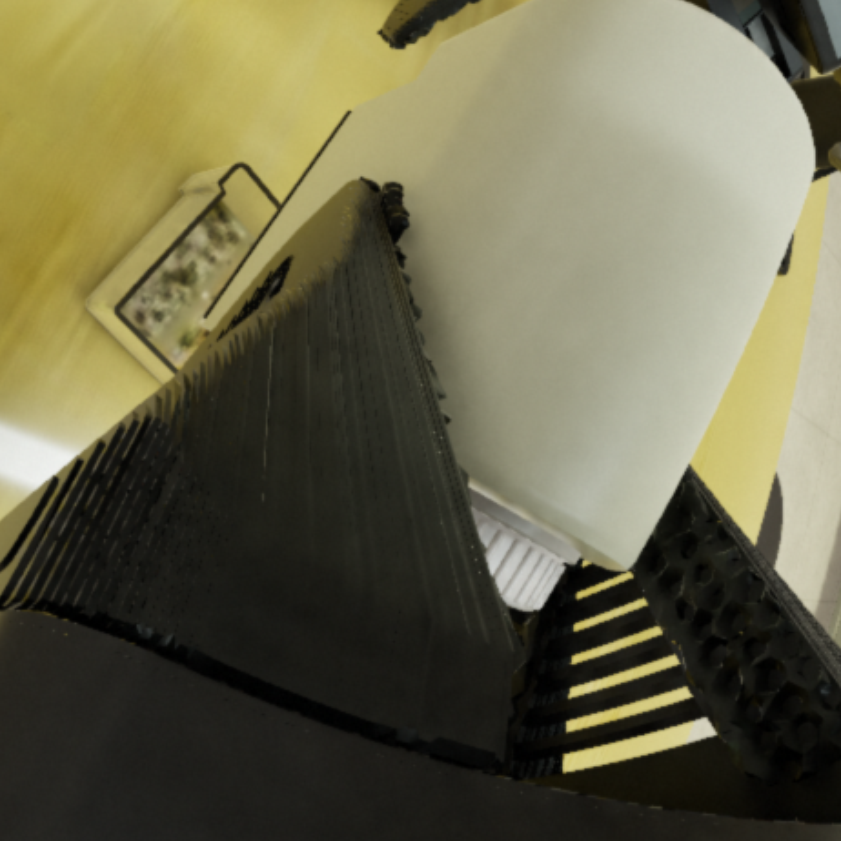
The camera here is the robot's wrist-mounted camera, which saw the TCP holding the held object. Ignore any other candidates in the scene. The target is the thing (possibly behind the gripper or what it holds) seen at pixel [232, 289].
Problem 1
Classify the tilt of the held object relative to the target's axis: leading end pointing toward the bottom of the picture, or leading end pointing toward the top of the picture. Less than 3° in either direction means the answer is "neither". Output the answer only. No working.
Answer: neither
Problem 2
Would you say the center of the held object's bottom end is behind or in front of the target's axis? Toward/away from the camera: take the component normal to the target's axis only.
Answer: In front
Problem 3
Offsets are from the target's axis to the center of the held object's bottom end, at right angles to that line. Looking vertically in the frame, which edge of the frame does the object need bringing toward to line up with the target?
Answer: The bottom edge
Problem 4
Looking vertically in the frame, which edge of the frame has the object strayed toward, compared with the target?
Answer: The top edge
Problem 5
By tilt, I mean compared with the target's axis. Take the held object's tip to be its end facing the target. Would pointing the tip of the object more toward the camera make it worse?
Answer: No
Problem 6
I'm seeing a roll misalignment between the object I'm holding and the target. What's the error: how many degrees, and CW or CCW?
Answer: 9° CCW
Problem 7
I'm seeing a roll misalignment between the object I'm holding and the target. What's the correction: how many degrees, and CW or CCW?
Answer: 9° CW
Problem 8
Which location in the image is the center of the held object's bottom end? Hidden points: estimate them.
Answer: (377, 288)
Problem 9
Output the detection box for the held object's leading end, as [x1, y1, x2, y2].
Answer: [198, 106, 526, 460]
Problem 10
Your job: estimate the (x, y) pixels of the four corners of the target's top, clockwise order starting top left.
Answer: (242, 155), (342, 274), (224, 422), (103, 304)
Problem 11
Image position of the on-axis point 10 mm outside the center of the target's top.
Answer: (249, 291)
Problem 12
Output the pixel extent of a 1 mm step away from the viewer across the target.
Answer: 3.2
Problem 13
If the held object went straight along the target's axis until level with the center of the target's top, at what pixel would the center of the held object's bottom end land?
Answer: (204, 275)
